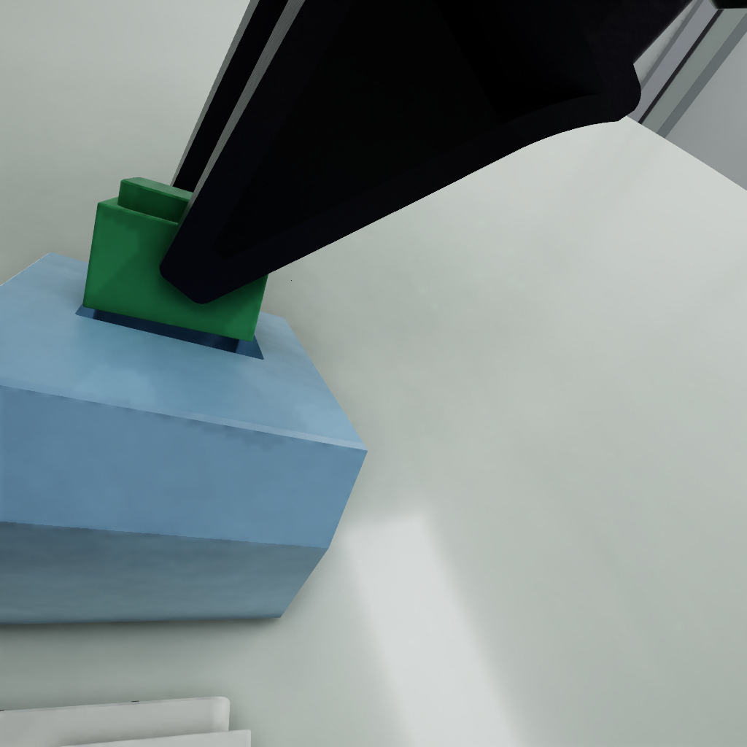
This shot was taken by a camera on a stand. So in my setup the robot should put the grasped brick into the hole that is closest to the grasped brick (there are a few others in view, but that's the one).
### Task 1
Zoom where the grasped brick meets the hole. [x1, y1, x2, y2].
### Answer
[0, 130, 340, 470]
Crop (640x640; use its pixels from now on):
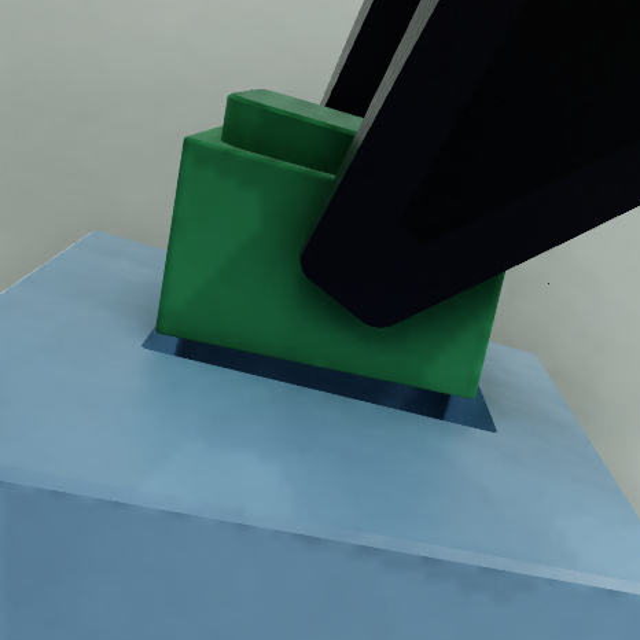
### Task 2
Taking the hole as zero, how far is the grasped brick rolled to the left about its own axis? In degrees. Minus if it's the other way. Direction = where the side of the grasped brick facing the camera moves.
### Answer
3
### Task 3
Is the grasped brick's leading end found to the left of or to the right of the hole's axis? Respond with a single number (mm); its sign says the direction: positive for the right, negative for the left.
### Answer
-0.5
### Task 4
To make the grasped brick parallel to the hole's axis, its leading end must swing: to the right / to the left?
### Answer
left
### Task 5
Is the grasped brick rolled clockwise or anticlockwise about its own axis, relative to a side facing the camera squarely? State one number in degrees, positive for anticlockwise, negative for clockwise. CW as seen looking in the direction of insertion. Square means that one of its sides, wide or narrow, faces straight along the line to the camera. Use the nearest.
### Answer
-1
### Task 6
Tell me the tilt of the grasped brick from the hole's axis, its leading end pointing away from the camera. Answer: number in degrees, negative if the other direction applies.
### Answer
1
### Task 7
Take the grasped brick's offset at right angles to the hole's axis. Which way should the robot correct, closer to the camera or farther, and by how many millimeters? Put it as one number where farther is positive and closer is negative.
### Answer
-1.7 mm
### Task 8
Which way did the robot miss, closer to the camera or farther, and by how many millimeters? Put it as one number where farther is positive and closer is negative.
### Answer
+1.7 mm
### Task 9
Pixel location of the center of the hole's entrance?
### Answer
[334, 348]
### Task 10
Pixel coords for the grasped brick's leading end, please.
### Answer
[334, 331]
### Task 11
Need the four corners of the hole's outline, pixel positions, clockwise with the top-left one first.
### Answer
[192, 274], [464, 348], [498, 433], [139, 347]
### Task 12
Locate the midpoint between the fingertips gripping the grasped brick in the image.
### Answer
[322, 262]
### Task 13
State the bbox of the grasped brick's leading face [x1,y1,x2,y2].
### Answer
[153, 271, 475, 400]
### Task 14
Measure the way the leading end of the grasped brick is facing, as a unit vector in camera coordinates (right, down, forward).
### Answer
[-0.30, 0.91, 0.28]
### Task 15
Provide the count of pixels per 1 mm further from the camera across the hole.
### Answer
2.2
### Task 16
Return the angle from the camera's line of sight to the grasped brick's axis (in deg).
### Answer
75
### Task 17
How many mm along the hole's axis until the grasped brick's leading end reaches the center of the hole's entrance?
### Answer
1.6 mm
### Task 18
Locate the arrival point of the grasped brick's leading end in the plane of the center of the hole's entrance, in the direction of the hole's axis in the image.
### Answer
[331, 343]
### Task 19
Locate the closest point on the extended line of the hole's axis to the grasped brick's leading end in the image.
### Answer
[338, 335]
